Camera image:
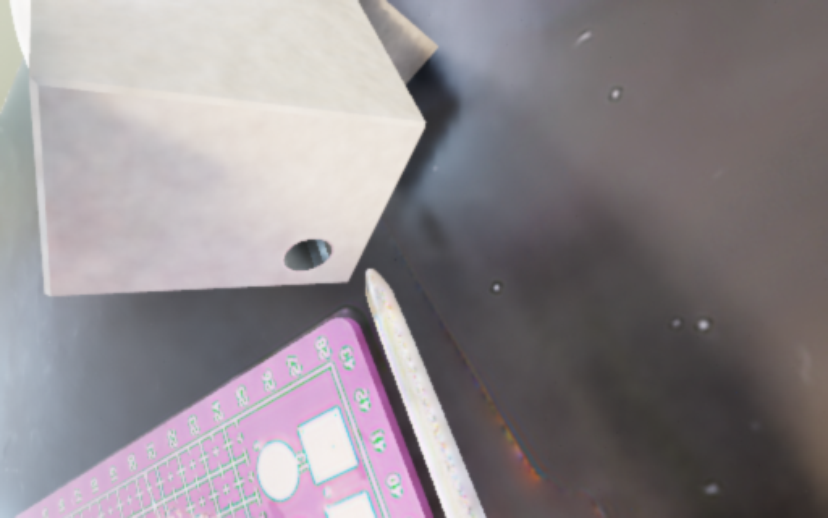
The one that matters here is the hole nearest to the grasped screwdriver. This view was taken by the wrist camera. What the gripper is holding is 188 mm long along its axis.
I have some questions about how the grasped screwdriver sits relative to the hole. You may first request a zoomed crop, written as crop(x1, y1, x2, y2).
crop(230, 110, 570, 450)
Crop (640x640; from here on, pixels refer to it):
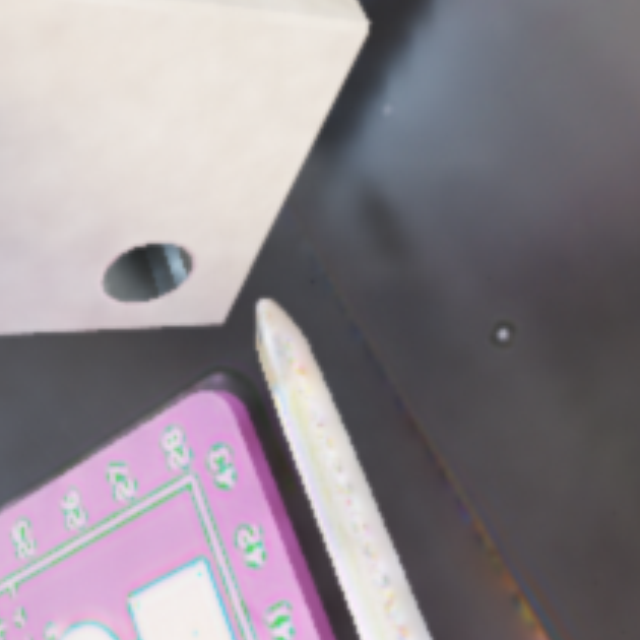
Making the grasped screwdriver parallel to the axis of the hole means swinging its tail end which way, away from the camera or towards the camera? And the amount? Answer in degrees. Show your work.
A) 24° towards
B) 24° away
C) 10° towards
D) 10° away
Leading end at (263, 299)
20 mm back along its center line: (355, 546)
If it were straight, that would be at (355, 532)
The difference has a component of 18.0 px away from the camera
At about 5.26 px/mm, that's 18.0 / 5.26 = 3.4 mm
Its tail end leans asin(3.4 / 20) = 10° that way, so its leading end points towards the camera
Final answer: C
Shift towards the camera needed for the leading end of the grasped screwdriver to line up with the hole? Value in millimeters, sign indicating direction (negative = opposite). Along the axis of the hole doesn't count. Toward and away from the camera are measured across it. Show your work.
Leading end at (263, 299), hole at (147, 273)
Gap along the axis ≈ 6.7 mm
Pushed straight in, it lands at (238, 234)
Its miss has a component of 7.0 px towards the camera
Scale that way ≈ 7.54 px/mm
Offset = 7.0 / 7.54 = 0.9 mm
Final answer: -0.9
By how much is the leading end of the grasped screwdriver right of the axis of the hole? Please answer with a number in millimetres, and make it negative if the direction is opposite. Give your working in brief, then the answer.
Leading end at (263, 299), hole at (147, 273)
Gap along the axis ≈ 6.7 mm
Pushed straight in, it lands at (238, 234)
Its miss has a component of 99.0 px right
Scale that way ≈ 12.59 px/mm
Offset = 99.0 / 12.59 = 7.9 mm
Final answer: 7.9
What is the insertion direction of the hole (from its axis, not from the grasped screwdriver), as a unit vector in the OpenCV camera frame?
[-0.35, -0.77, 0.54]
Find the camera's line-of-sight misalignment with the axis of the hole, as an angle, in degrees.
53
